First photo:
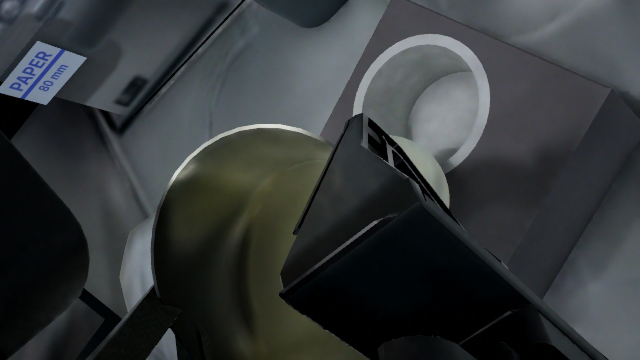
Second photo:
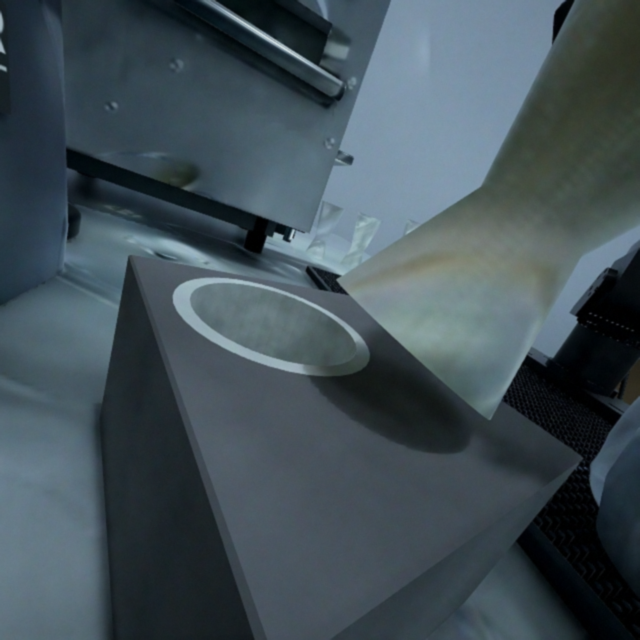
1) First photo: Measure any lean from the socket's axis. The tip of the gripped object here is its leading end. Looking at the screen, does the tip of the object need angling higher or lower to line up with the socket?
Lower
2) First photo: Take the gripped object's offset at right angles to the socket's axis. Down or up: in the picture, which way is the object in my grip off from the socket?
down
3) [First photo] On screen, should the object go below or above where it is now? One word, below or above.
above
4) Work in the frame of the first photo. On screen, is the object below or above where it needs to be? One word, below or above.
below
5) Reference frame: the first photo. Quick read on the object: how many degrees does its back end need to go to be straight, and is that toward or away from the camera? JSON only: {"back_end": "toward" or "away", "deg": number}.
{"back_end": "away", "deg": 19}
